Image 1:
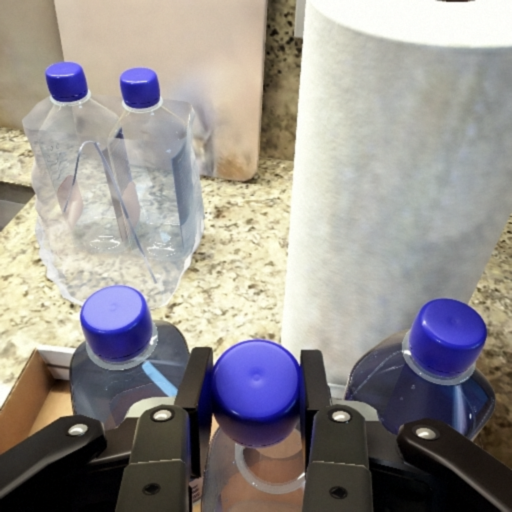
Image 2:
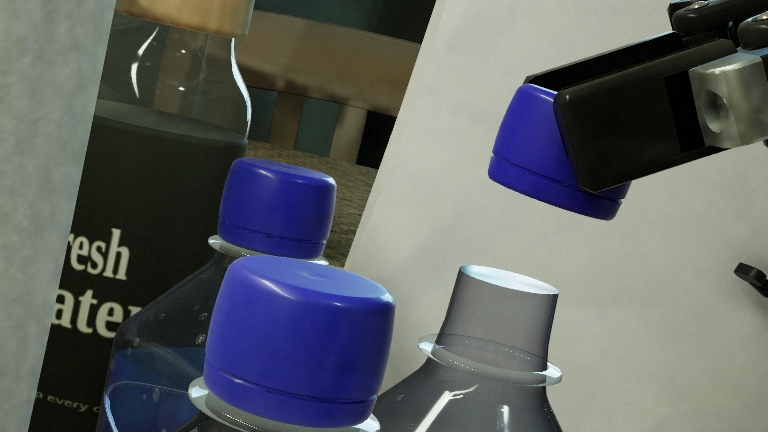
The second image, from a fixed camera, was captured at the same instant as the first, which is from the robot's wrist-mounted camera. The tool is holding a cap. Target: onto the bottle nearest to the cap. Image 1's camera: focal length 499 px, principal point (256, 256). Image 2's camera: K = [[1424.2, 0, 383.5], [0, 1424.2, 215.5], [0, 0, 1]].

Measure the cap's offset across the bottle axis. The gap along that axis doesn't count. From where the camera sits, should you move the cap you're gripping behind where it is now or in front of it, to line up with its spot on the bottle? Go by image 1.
Behind
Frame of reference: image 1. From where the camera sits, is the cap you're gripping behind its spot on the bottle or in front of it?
In front
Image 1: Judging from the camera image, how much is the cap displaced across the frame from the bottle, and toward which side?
7.7 mm toward the left
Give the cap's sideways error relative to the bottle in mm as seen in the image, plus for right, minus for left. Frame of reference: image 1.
-7.7 mm
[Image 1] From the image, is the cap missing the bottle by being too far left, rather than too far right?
Yes
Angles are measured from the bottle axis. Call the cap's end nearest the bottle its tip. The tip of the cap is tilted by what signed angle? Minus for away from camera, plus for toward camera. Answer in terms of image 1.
-6°
